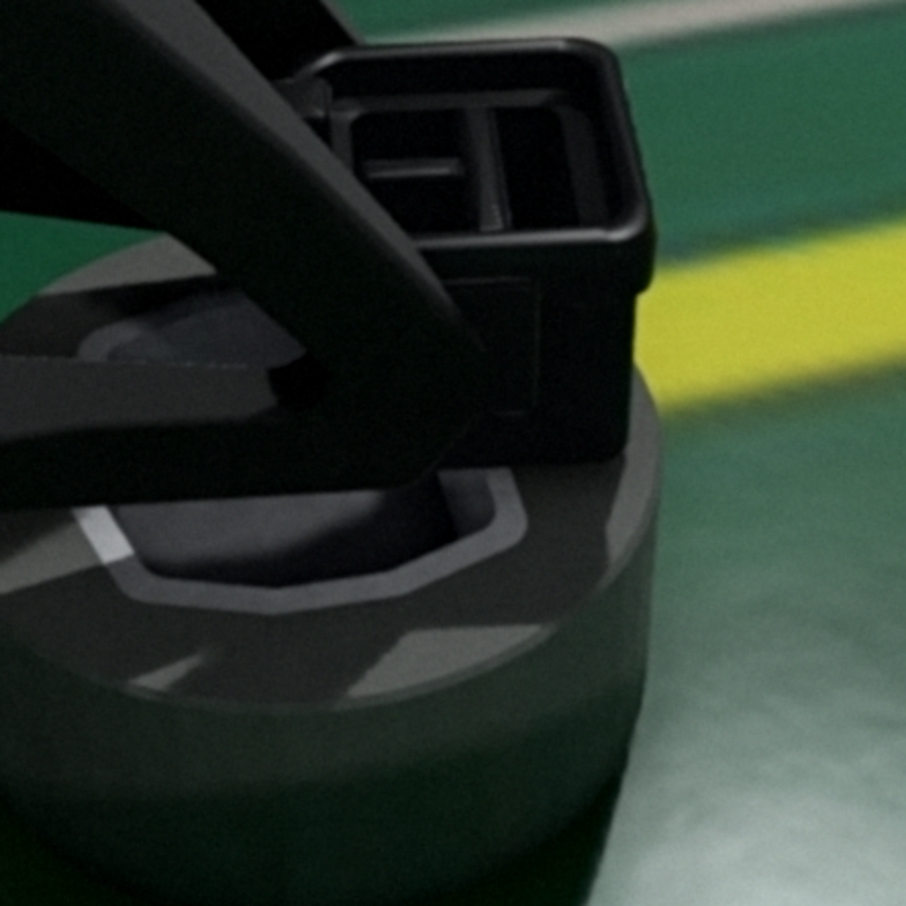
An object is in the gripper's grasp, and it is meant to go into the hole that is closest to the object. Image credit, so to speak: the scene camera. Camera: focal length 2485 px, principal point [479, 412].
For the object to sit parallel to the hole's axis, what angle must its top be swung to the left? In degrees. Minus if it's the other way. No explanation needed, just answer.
0
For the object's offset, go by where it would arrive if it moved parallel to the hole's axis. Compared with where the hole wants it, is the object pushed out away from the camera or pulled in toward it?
Pushed out
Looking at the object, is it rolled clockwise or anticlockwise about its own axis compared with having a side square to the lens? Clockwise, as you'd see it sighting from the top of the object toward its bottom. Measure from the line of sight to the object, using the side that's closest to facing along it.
Anticlockwise
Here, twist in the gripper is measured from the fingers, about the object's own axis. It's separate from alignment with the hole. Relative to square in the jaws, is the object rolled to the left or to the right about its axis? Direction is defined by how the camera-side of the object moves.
Left
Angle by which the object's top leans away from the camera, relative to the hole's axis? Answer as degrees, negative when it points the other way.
1
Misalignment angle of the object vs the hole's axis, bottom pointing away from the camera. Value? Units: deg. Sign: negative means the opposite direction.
-1
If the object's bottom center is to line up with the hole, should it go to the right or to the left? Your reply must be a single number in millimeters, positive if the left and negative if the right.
14
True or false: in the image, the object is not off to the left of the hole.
True
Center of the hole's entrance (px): [294, 433]
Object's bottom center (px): [462, 367]
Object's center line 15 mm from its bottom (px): [462, 226]
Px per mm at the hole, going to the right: 12.0
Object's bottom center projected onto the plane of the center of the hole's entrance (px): [462, 371]
